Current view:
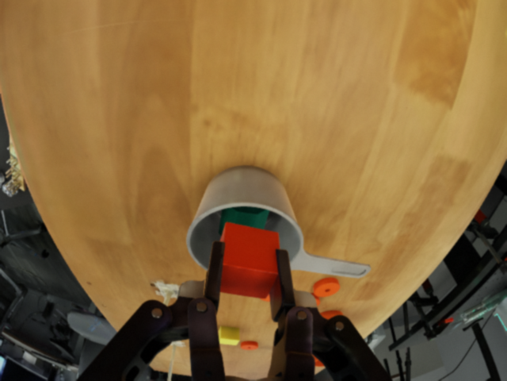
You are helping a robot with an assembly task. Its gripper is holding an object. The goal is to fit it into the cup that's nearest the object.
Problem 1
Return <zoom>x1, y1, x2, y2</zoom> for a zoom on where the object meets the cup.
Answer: <zoom>130, 80, 330, 280</zoom>
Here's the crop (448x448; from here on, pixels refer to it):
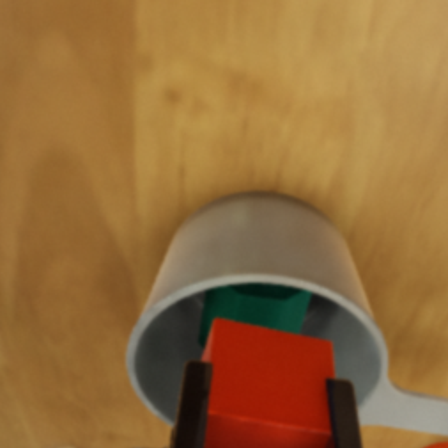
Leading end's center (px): (261, 361)
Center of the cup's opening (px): (256, 378)
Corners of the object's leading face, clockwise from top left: (213, 315), (333, 339), (302, 400), (194, 380)
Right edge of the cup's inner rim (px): (378, 378)
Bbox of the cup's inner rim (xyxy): [134, 283, 379, 446]
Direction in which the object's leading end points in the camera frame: [-0.01, -0.57, 0.82]
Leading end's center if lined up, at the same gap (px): (256, 404)
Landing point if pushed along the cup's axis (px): (261, 335)
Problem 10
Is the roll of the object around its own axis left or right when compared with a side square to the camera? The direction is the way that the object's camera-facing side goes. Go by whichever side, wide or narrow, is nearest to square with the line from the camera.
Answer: Right
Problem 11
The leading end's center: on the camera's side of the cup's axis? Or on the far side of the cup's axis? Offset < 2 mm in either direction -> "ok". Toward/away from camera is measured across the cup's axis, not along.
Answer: Camera's side
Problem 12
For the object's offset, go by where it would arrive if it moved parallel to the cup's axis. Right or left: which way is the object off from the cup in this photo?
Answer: It's off to the right.
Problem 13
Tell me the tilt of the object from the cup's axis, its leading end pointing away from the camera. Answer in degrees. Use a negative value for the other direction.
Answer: +1
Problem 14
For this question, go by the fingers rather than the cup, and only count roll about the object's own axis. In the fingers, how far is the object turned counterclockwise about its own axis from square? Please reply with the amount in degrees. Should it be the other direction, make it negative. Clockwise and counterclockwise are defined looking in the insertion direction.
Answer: -5
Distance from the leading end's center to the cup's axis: 20 mm
